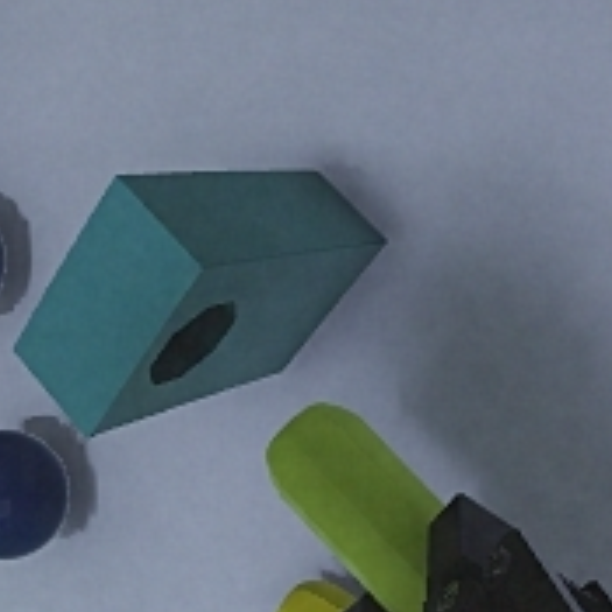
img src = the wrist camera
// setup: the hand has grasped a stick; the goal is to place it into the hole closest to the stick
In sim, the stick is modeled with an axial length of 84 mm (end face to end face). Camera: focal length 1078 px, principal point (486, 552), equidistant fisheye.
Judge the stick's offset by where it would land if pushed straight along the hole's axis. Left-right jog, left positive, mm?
2.8 mm
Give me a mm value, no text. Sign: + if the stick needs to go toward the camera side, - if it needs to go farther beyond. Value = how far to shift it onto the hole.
3.5
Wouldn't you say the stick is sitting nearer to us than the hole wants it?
No
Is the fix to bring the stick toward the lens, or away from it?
Toward the lens, 3.5 mm.
